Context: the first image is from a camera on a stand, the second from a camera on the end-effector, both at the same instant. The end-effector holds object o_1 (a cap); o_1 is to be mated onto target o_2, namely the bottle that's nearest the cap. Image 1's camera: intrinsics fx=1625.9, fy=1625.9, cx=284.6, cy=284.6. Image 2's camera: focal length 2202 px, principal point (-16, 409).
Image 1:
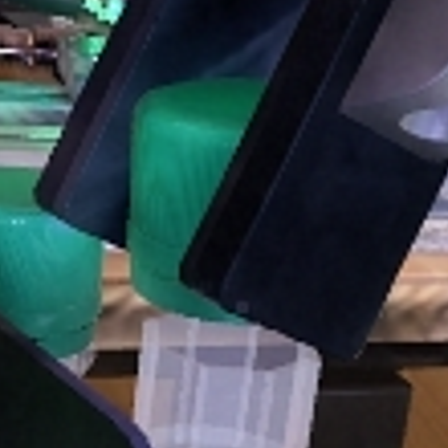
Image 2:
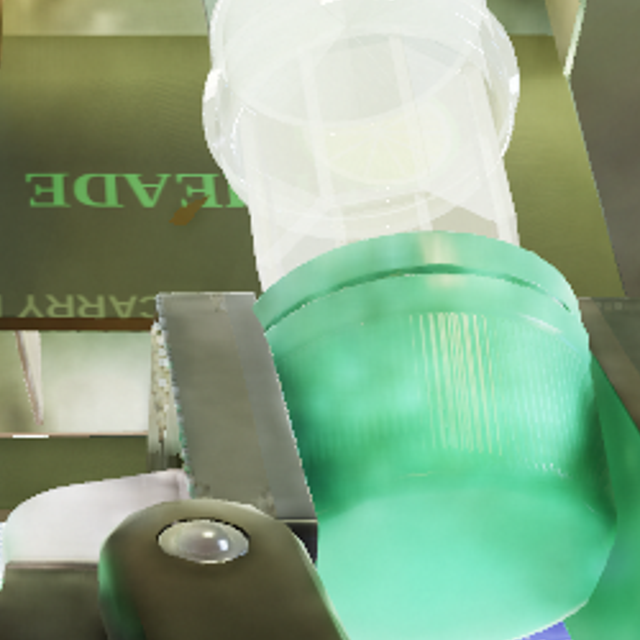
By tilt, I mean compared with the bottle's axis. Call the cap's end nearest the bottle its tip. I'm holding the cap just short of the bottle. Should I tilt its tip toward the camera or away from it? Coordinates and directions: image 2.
Away from the camera.
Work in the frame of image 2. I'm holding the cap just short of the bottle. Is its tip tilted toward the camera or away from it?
Toward the camera.
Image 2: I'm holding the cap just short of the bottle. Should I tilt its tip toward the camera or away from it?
Away from the camera.
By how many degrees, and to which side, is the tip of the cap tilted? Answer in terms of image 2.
2° to the right
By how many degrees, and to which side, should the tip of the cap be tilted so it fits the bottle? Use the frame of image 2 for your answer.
2° to the left
